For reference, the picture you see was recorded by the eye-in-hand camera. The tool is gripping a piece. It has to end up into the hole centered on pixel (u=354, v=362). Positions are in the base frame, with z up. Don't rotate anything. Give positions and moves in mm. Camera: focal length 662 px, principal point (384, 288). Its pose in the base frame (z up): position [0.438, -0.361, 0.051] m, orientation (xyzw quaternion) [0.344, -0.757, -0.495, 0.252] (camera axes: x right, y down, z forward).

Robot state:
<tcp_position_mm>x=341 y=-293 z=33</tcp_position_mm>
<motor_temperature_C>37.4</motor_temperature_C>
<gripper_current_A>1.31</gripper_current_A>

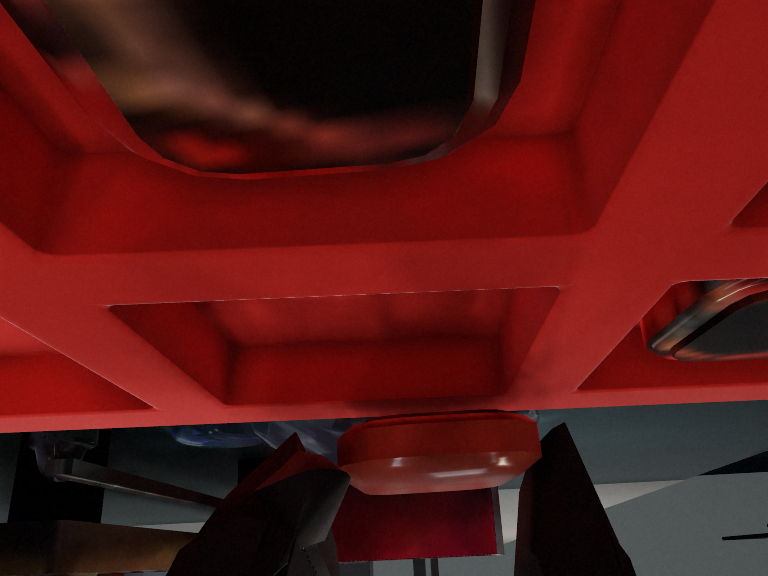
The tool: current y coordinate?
-293

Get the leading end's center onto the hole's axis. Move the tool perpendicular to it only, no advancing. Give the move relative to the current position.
x=26 y=-5 z=0
